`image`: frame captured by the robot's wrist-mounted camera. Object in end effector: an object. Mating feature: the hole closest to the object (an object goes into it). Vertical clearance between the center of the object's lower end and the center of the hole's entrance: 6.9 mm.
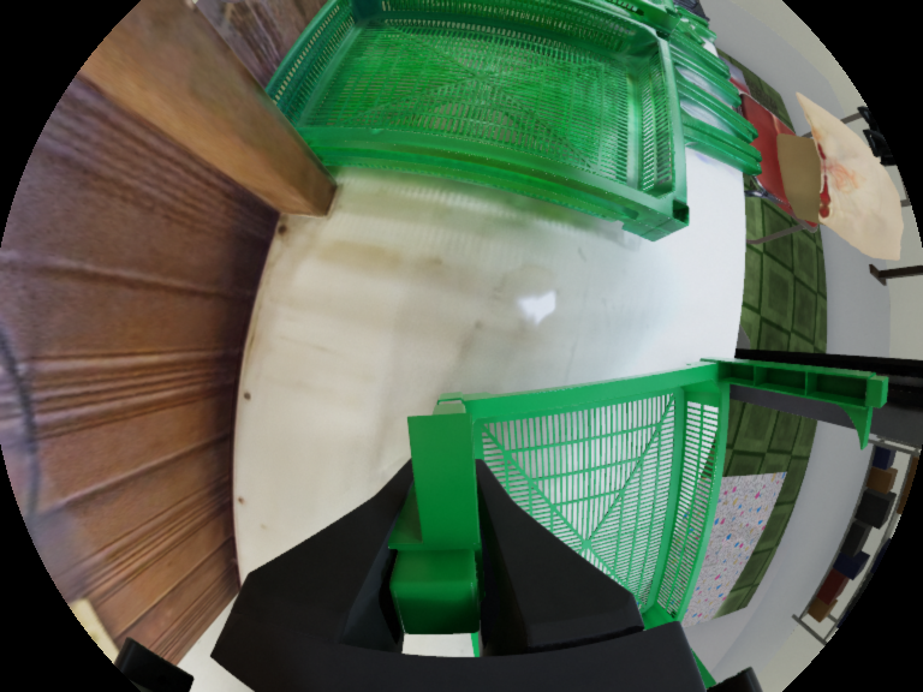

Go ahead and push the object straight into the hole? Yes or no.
Yes. It's lined up and straight, so slide it straight in.
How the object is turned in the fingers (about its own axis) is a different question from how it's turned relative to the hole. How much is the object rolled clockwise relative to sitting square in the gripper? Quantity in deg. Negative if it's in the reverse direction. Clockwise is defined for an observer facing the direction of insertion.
-6
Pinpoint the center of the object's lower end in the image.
(451, 414)
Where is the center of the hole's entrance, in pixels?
(451, 412)
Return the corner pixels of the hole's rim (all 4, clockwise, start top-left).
(438, 401), (461, 399), (464, 421), (441, 424)
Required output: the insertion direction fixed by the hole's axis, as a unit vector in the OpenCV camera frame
[0.00, -0.03, 1.00]
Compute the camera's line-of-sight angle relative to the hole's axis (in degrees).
13°
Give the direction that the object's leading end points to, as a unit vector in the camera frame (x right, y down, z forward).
[-0.01, -0.01, 1.00]
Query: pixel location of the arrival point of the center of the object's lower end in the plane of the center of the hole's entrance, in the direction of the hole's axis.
(451, 412)
